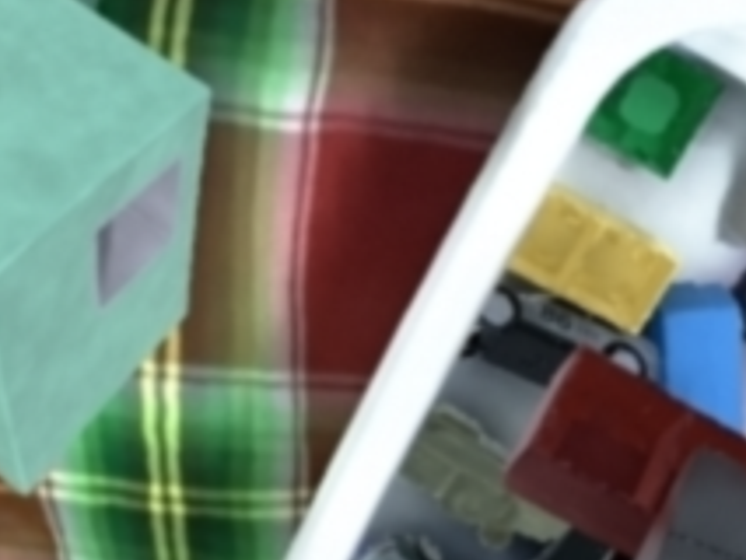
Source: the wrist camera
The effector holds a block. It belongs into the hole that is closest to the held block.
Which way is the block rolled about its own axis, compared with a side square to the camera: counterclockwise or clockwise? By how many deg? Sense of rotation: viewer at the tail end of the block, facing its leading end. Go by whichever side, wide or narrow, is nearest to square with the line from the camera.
Clockwise, 27°
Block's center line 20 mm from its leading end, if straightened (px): [639, 471]
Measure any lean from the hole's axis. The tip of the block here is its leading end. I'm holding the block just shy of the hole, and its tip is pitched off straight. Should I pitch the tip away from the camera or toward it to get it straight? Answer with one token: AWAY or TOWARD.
AWAY
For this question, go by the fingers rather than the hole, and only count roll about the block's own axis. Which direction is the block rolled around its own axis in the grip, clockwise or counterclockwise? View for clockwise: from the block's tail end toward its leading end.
Counterclockwise
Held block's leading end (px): [536, 414]
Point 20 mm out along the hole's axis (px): [224, 294]
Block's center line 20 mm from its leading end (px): [637, 472]
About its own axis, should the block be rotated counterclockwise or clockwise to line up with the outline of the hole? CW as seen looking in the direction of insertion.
Clockwise
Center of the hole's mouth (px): [138, 235]
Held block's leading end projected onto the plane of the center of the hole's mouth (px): [167, 187]
